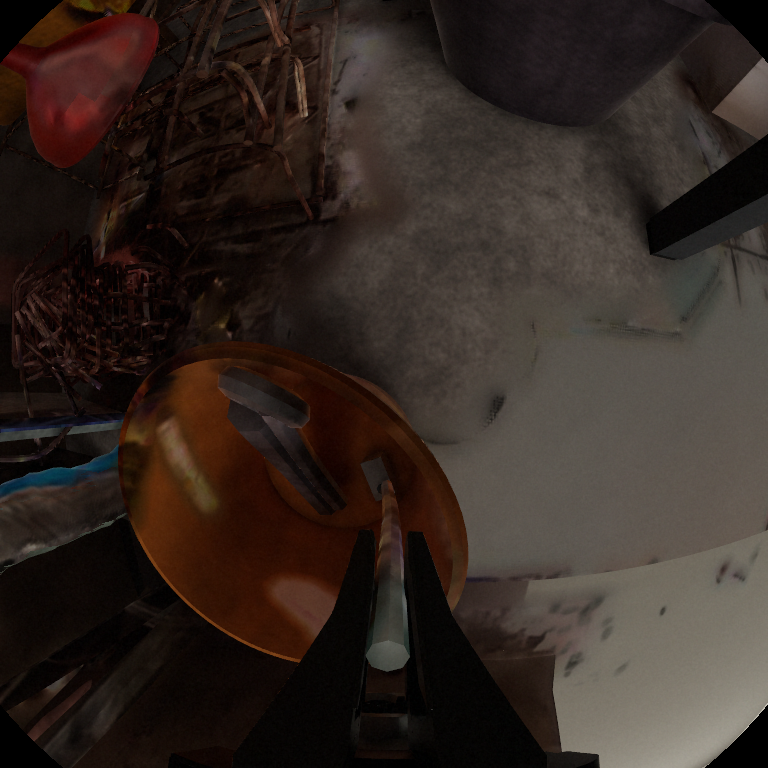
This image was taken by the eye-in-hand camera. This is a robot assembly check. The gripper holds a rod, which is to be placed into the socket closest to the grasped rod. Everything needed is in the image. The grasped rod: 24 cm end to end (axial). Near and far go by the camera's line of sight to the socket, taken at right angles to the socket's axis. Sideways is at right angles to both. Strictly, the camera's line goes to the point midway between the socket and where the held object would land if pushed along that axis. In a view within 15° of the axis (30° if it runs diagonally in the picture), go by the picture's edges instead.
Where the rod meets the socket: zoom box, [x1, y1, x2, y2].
[330, 440, 430, 540]
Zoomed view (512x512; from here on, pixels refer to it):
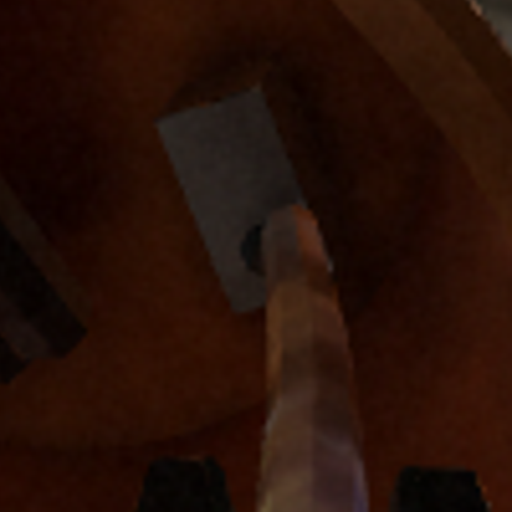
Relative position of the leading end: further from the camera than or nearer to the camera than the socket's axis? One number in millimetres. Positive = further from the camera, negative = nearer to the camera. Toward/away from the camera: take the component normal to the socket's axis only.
-6.2
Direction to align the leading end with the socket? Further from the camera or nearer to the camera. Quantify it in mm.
further, 6.2 mm
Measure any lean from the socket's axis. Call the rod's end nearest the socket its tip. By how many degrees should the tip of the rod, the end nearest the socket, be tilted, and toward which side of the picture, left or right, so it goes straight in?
4° to the right
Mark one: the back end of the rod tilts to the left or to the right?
right
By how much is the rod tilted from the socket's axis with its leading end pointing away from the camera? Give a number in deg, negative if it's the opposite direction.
11
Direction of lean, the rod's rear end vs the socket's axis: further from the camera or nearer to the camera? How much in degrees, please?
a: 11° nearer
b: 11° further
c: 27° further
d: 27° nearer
a
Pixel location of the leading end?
x=291, y=232
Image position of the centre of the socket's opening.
x=271, y=251
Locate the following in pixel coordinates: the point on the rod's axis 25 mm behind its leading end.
x=291, y=259
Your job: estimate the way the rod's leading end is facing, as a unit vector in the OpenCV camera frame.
[0.01, 0.12, 0.99]
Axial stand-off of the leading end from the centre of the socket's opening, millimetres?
Unclear at this size: about 0 to 11 mm. A closer look would settle it.
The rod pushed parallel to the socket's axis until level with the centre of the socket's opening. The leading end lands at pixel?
x=294, y=225
